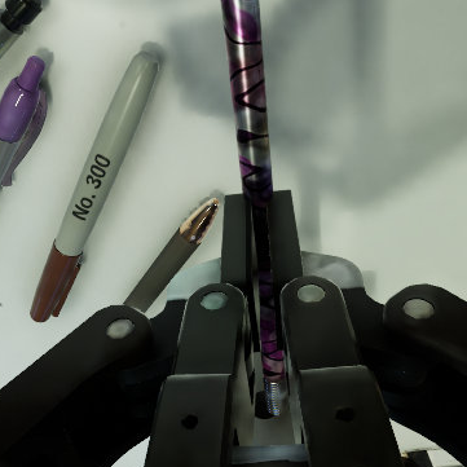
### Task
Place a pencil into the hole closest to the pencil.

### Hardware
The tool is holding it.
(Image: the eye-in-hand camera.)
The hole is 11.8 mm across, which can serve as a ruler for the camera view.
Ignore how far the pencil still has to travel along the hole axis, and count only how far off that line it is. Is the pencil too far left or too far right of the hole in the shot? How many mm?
Right, 4.7 mm
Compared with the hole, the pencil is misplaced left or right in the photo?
Right
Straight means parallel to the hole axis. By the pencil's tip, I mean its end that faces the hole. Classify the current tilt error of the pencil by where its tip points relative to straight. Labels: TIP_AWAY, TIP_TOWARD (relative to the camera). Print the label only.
TIP_TOWARD
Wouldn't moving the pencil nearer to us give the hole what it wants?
No
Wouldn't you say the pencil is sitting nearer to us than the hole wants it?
Yes
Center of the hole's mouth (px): (264, 404)
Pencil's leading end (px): (278, 407)
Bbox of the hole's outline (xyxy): [248, 390, 280, 419]
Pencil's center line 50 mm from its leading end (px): (268, 305)
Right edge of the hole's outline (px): (280, 403)
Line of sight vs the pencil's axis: 37°
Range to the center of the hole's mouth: 19.7 cm
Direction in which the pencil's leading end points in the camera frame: [0.14, 0.78, 0.61]
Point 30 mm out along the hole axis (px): (257, 354)
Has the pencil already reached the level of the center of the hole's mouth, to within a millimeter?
Yes
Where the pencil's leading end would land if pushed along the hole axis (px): (278, 408)
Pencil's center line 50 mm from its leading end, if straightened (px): (268, 315)
